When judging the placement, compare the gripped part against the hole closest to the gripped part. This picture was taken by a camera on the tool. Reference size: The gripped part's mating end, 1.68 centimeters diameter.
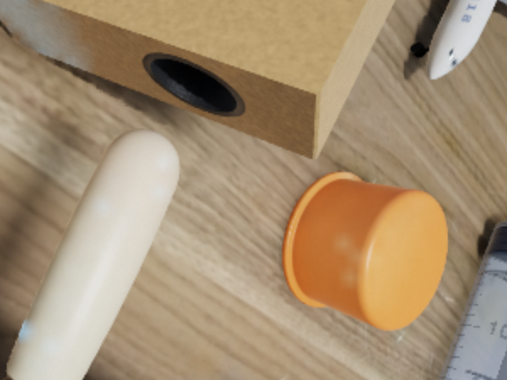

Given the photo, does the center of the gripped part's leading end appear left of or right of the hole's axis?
left
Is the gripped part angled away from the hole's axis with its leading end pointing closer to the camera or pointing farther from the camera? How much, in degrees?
0°
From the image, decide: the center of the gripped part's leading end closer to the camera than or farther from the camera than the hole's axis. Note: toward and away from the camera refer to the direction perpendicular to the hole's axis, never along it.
closer
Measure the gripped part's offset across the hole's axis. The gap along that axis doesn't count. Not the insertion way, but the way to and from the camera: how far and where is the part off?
5 mm too close to the camera
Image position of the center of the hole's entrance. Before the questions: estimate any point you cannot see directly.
(192, 86)
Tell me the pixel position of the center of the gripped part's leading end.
(156, 134)
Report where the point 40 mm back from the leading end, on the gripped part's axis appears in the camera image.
(71, 314)
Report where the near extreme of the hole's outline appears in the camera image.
(201, 71)
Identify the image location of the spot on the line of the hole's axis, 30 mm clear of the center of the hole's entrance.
(127, 206)
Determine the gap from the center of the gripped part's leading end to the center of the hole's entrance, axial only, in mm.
15 mm
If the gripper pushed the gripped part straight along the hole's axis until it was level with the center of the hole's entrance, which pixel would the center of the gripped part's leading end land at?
(189, 74)
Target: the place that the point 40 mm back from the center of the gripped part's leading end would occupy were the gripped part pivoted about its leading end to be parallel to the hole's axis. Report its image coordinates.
(61, 309)
